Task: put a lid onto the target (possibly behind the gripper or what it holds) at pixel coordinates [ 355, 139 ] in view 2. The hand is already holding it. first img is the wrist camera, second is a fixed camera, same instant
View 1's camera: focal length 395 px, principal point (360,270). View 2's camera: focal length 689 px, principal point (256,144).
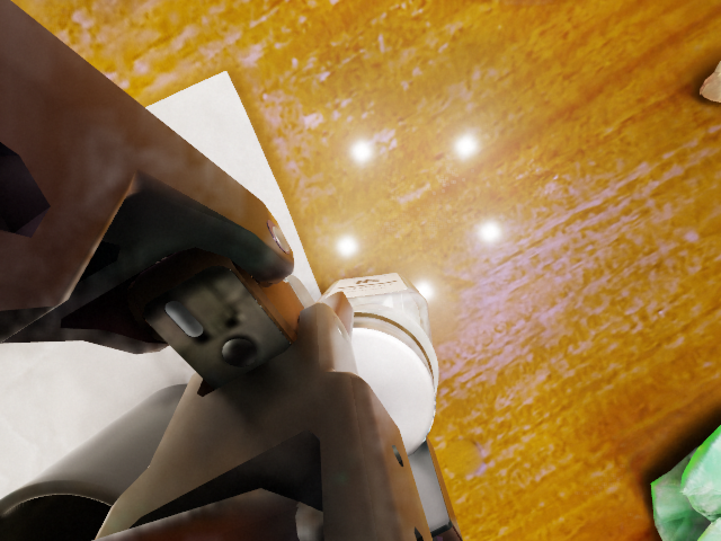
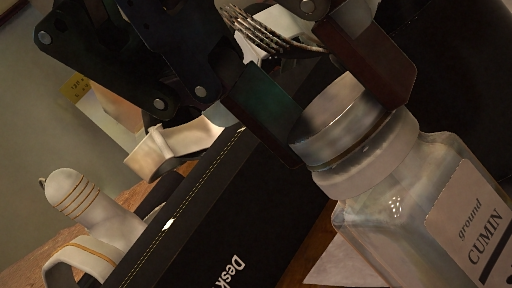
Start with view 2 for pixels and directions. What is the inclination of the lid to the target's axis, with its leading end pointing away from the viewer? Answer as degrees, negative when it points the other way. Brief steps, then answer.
If it were straight, the lid would be seen about 69° from end-on
It's seen about 73° from end-on
Its tail end leans 73 - 69 = 4° away from the viewer, so its leading end points toward the viewer
=> -4
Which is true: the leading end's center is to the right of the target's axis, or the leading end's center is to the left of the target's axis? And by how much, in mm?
2.8 mm right
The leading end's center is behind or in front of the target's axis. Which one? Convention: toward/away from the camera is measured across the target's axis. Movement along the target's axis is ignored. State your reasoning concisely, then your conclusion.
View 2: leading end at (354,126), target at (355,139)
View 1: leading end at (358,383), target at (372,375)
Let g be the gap along the axis, d the offset away from view 2's camera, and s the offset to the right in view 2
s ≈ 2.8 mm
In view 2 it looks 3.4 mm out along the axis: 0.93 g + 0.37 d = 3.4
In view 1 it looks 2.3 mm out along the axis: 0.33 g + 0.86 d - 0.4 s = 2.3
Solving: g = 2.4 mm, d = 3.0 mm
=> Behind
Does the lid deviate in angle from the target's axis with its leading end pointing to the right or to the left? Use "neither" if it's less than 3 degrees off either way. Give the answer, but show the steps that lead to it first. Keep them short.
Leading end at (354,126)
10 mm back along its center line: (335,106)
If it were straight, that would be at (336,106)
The difference has a component of 0.7 px to the left
At about 2.92 px/mm, that's 0.7 / 2.92 = 0.2 mm
Its tail end leans asin(0.2 / 10) = 1° that way, so its leading end points to the right
=> neither
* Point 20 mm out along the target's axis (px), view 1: (371,403)
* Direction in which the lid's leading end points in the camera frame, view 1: [0.04, -0.15, 0.99]
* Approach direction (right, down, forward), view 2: [0.66, 0.69, 0.28]
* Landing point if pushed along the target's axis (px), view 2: (359,131)
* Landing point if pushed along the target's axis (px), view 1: (359,380)
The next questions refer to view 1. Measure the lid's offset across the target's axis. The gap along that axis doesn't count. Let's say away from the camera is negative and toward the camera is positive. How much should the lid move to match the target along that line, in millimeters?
+1.8 mm
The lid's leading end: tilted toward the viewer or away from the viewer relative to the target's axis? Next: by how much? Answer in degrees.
4 degrees toward
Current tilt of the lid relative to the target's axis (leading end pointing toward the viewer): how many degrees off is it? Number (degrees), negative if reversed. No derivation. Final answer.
4
